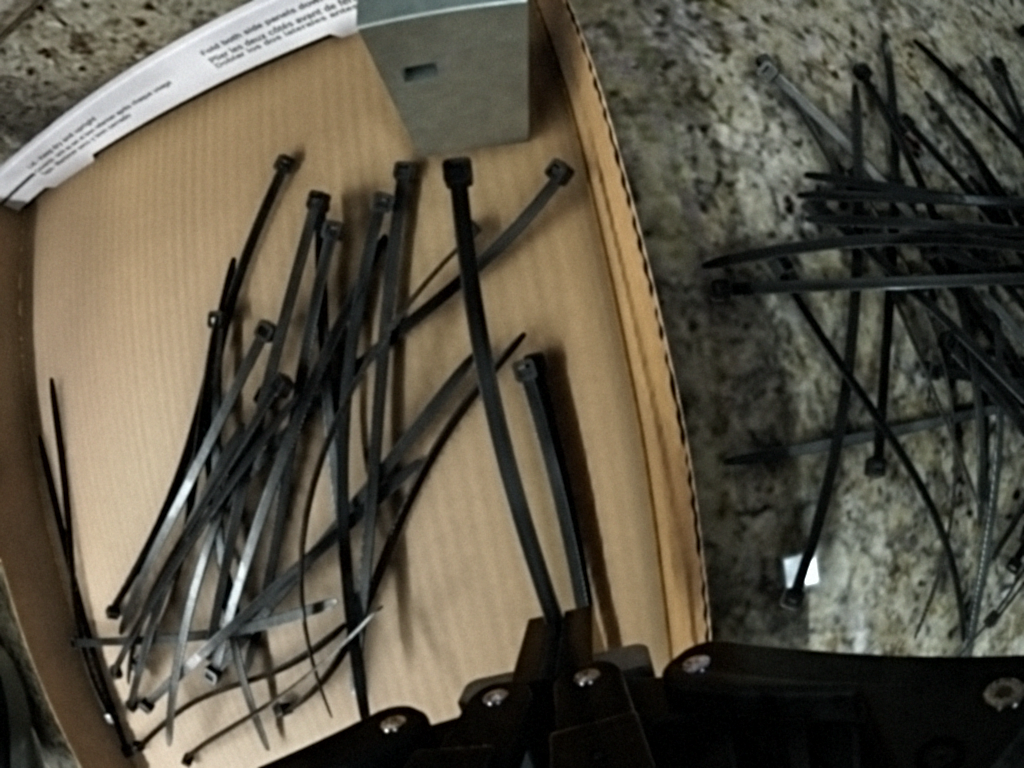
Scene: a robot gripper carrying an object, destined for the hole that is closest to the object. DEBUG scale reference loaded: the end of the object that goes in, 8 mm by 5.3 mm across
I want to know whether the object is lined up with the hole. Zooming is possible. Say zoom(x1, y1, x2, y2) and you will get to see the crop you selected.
zoom(280, 20, 580, 320)
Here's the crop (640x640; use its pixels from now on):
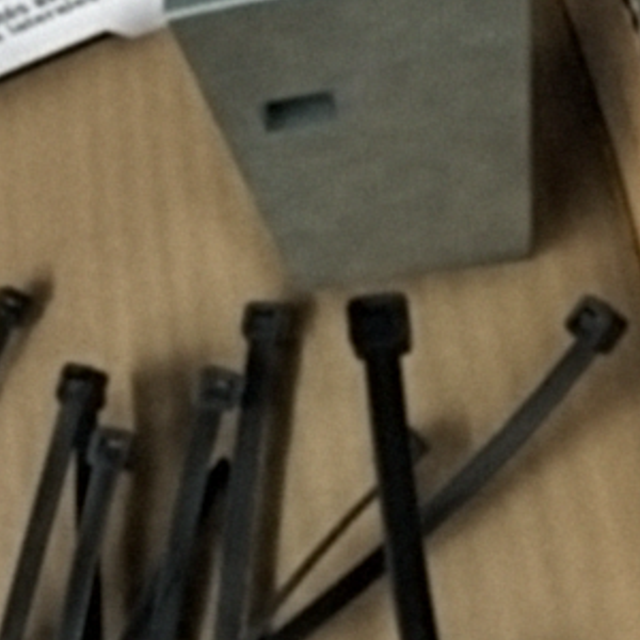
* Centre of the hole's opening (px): (298, 112)
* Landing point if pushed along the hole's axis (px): (354, 102)
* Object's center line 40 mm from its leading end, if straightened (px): (409, 620)
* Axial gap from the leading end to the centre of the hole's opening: 29.6 mm
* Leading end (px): (373, 297)
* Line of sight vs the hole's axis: 54°

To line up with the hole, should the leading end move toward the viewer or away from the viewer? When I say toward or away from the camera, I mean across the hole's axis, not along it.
Away

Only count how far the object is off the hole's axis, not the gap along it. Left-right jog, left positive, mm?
7.3 mm

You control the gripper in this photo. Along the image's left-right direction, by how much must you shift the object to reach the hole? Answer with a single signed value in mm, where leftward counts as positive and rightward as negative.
+7.3 mm
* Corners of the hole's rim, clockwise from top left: (254, 104), (331, 90), (340, 120), (266, 133)
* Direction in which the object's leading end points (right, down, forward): [-0.26, -0.96, 0.03]

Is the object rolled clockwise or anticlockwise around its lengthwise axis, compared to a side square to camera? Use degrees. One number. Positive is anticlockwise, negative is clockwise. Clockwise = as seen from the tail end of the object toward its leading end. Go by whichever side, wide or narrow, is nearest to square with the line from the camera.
-1

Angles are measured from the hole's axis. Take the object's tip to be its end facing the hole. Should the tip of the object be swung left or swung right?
It should be swung right.
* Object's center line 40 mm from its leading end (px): (459, 609)

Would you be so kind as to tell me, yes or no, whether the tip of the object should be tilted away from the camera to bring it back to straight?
No

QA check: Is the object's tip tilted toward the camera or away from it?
The tip is tilted 2° away from the camera.
